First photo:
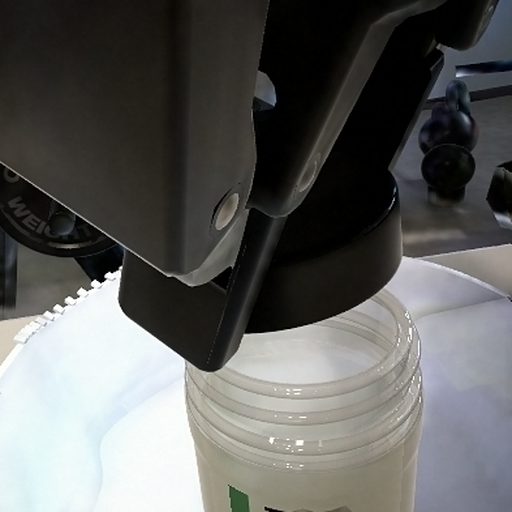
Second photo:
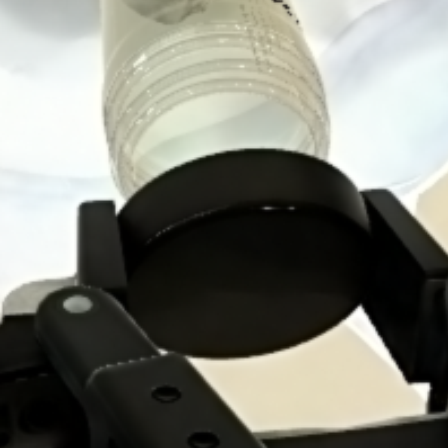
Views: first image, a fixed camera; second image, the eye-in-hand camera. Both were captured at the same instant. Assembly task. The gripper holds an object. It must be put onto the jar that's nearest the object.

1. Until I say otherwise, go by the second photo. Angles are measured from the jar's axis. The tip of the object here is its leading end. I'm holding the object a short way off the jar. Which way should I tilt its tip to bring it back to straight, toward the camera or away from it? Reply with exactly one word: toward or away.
away
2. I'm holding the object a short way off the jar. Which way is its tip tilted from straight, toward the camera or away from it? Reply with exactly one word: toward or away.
toward
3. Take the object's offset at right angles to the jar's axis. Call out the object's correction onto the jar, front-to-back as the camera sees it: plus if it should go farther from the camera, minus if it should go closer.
-6.1 mm
